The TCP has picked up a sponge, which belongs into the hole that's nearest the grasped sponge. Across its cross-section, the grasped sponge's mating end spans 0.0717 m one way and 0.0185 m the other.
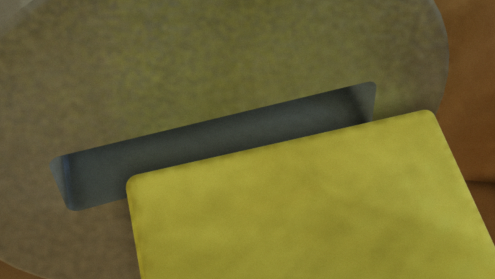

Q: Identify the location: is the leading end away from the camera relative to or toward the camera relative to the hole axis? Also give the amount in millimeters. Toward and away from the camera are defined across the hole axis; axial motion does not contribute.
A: Away, 7.0 mm
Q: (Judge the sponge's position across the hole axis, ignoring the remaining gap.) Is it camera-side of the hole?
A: No.
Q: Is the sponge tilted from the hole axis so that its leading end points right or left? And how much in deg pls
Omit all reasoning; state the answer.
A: Right, 3.9°
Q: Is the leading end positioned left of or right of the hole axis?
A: Right
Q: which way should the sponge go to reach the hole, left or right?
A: left
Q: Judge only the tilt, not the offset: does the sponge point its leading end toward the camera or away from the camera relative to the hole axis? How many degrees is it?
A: Toward, 11.8°
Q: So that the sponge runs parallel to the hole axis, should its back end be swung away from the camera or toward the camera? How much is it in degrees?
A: Toward, 11.8°
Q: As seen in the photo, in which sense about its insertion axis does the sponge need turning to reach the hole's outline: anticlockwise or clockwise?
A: anticlockwise
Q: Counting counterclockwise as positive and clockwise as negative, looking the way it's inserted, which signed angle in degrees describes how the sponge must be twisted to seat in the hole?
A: 1.5°
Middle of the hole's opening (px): (227, 143)
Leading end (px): (286, 154)
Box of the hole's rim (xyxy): [46, 77, 377, 213]
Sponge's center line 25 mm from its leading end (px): (318, 256)
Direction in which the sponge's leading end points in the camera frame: [-0.33, -0.80, 0.50]
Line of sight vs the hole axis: 51.1°
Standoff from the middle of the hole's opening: 3.8 mm
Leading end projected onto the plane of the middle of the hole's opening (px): (281, 142)
